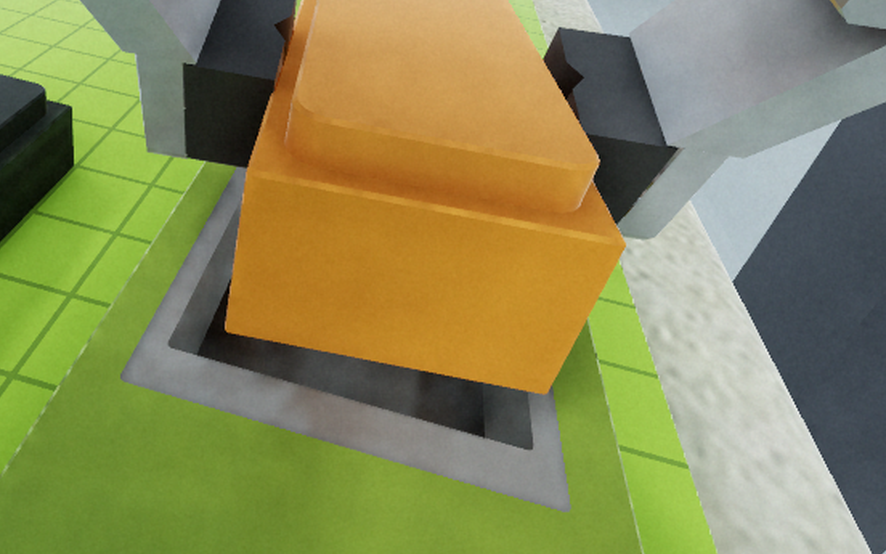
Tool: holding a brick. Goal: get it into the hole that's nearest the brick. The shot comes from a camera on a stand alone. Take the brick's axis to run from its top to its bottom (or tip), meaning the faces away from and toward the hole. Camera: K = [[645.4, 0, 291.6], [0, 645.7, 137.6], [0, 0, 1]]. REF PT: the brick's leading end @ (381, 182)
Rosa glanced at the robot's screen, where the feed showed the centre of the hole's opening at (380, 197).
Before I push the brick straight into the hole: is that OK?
Not yet. Turn the brick 6° clockwise, as seen from its top. Then slide it straight in.
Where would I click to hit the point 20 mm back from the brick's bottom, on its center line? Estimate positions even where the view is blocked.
(417, 50)
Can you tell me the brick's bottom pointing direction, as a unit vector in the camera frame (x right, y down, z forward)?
[-0.15, 0.85, 0.50]
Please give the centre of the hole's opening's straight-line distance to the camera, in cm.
9.2 cm
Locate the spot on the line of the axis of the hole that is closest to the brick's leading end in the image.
(384, 183)
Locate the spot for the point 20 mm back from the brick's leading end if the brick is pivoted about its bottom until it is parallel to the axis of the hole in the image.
(416, 50)
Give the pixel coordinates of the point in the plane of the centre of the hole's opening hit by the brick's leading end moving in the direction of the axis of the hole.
(378, 196)
